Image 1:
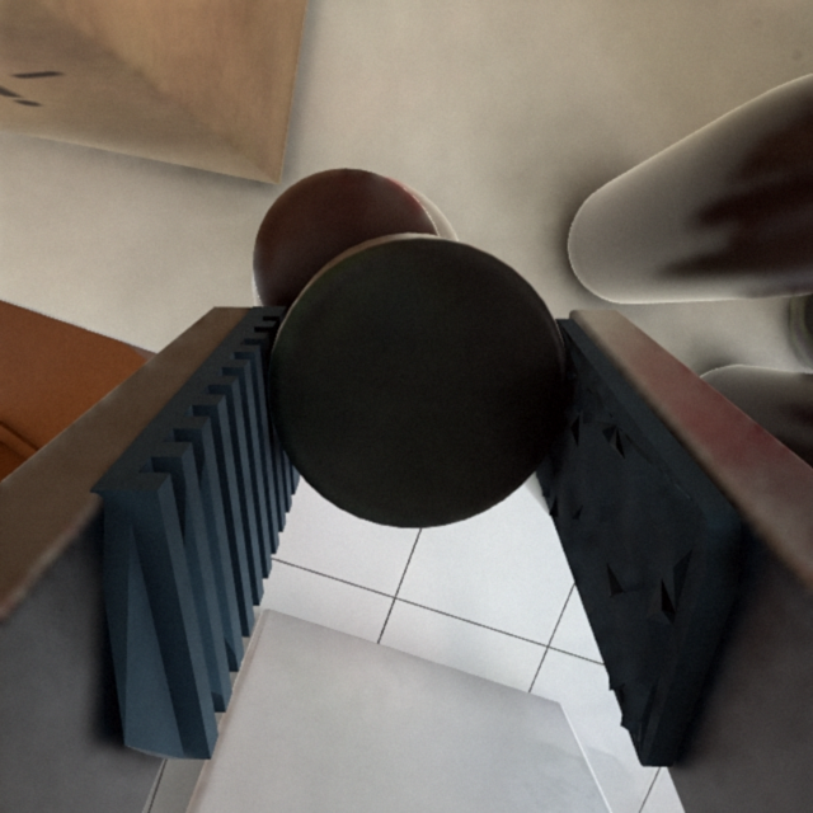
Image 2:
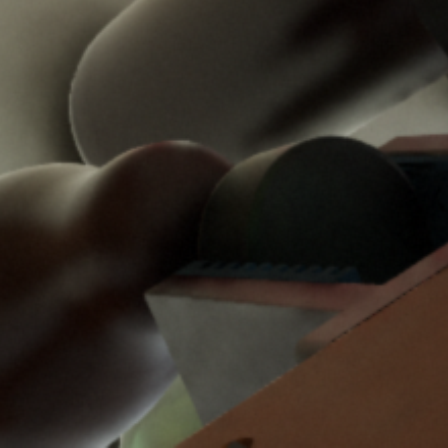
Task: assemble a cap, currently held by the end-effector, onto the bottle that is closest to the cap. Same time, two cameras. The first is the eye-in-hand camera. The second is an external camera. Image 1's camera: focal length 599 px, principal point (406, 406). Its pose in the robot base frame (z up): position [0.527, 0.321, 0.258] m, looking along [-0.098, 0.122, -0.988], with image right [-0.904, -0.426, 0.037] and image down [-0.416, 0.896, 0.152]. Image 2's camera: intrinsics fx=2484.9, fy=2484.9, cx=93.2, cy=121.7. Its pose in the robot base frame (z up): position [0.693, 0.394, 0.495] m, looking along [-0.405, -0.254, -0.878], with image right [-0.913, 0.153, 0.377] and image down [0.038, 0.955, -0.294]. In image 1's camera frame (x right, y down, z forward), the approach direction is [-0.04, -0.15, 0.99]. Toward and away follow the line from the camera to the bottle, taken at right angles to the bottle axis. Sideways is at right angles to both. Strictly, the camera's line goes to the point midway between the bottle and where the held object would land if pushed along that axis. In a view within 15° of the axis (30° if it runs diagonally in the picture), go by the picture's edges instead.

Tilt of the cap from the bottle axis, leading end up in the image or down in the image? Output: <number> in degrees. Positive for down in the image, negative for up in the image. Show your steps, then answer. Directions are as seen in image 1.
Leading end at (409, 362)
10 mm back along its center line: (417, 383)
If it were straight, that would be at (413, 370)
The difference has a component of 14.0 px down in the image
At about 9.03 px/mm, that's 14.0 / 9.03 = 1.6 mm
Its rear end leans asin(1.6 / 10) = 9° that way, so its leading end points up in the image
=> -9
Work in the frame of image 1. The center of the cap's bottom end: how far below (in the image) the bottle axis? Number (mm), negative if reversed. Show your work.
Leading end at (409, 362), bottle at (346, 265)
Gap along the axis ≈ 3.4 mm
Pushed straight on, it lands at (408, 360)
Its miss has a component of 95.1 px down in the image
Scale that way ≈ 7.77 px/mm
Offset = 95.1 / 7.77 = 12.2 mm
=> 12.2
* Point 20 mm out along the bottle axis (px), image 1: (333, 248)
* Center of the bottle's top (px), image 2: (193, 218)
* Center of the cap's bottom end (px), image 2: (288, 258)
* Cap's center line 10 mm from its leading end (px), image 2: (327, 248)
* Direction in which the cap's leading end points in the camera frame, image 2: [-0.49, 0.18, 0.85]
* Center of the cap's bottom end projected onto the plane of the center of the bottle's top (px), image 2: (277, 263)
